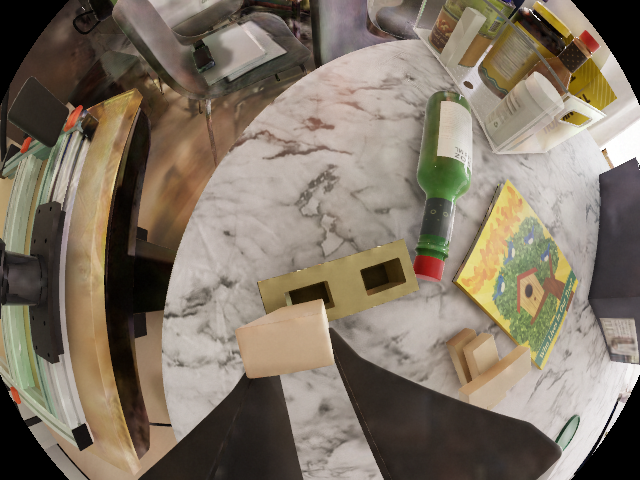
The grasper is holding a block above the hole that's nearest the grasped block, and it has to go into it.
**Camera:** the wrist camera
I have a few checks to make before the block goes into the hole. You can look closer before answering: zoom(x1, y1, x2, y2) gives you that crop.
zoom(220, 250, 360, 390)
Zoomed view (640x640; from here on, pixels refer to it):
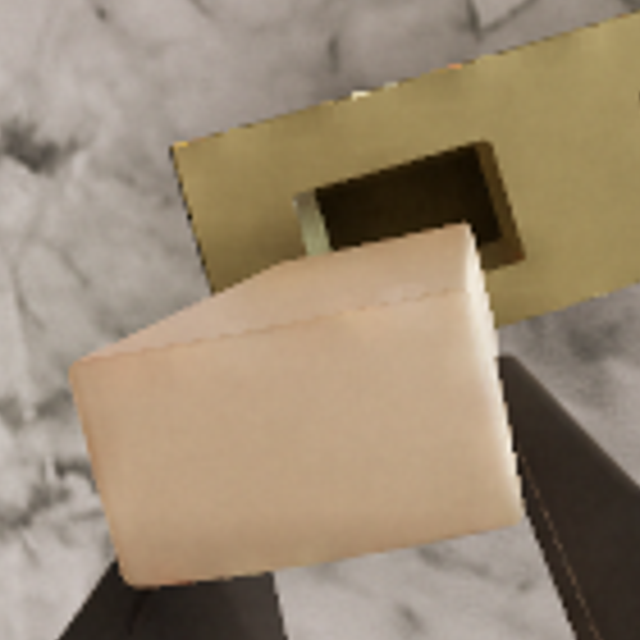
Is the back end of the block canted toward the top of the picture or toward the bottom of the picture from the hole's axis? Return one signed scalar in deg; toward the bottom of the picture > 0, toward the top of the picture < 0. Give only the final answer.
-1
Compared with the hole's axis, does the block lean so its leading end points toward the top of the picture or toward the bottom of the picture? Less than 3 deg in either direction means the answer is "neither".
neither
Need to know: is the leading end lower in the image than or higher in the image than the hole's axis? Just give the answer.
Lower
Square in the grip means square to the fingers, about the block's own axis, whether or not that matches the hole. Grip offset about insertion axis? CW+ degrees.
+6°
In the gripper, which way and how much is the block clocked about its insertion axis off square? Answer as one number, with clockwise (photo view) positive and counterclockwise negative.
6°
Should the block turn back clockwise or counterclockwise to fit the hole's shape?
counterclockwise
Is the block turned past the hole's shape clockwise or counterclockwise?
clockwise
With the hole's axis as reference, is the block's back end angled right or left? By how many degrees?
Left, 3 deg
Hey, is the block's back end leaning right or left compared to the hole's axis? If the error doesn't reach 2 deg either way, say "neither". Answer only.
Left
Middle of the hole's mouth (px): (408, 228)
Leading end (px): (385, 300)
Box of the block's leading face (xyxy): [275, 221, 496, 377]
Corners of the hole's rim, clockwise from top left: (290, 195), (490, 137), (527, 260), (327, 318)
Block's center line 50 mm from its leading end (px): (338, 374)
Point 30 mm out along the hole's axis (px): (410, 251)
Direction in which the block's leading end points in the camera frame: [0.01, 0.19, 0.98]
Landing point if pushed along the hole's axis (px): (385, 297)
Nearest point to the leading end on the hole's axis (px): (409, 230)
